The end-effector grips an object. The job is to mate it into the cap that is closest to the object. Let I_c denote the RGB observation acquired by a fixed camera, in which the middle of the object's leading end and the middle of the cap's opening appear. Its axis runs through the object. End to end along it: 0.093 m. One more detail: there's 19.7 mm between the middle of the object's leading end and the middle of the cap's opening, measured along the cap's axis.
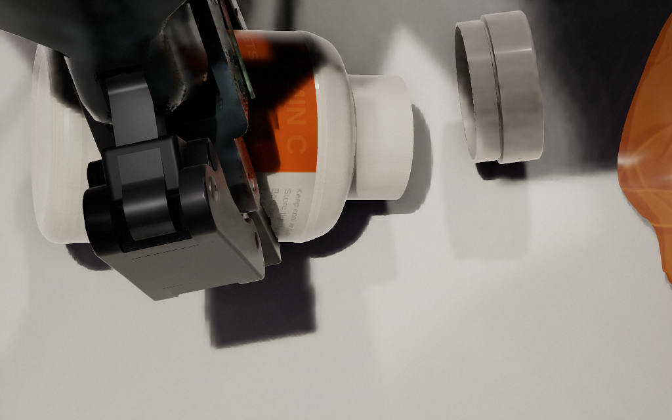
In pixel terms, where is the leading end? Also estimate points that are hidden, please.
[395, 137]
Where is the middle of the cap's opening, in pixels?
[465, 92]
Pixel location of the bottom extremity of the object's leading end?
[395, 199]
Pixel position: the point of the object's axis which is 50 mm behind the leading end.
[208, 135]
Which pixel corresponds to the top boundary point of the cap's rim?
[457, 25]
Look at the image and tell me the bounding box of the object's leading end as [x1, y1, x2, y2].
[378, 75, 413, 199]
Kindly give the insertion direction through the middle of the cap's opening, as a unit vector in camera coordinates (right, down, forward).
[0.99, -0.13, 0.03]
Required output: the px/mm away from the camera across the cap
0.4
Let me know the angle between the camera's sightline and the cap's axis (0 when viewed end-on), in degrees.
84 deg
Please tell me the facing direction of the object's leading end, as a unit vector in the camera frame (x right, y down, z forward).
[0.97, 0.00, 0.25]
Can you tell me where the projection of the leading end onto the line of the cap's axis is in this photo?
[391, 102]
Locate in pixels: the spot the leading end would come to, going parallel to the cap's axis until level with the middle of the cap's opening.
[469, 128]
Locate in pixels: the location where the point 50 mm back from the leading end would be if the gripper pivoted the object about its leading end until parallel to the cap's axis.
[206, 161]
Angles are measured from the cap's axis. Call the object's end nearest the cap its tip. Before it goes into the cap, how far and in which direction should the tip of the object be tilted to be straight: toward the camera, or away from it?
13° toward the camera
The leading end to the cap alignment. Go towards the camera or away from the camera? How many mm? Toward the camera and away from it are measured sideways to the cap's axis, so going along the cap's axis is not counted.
Can't tell exactly from this view: somewhere between 9.0 mm towards and 3.0 mm away. A closer look or another angle would help.
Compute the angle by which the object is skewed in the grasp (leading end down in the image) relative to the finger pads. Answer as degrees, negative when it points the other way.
1
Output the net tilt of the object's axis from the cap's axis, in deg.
15 deg
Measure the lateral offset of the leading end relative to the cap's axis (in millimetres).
9.4 mm
